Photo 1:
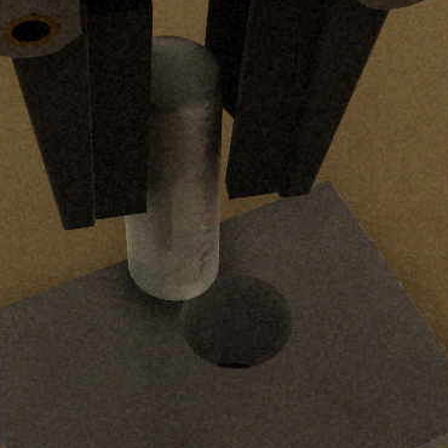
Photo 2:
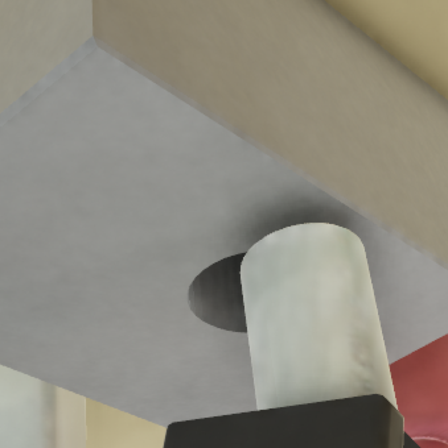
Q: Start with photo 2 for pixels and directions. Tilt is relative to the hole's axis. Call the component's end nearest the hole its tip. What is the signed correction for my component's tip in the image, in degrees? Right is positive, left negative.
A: 2°
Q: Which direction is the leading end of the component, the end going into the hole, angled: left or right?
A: left
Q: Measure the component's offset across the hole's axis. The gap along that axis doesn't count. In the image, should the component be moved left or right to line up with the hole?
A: Left
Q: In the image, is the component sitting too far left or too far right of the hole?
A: Right
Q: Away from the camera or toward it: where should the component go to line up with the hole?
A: Away from it
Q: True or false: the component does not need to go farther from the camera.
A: False
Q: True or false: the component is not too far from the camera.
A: True
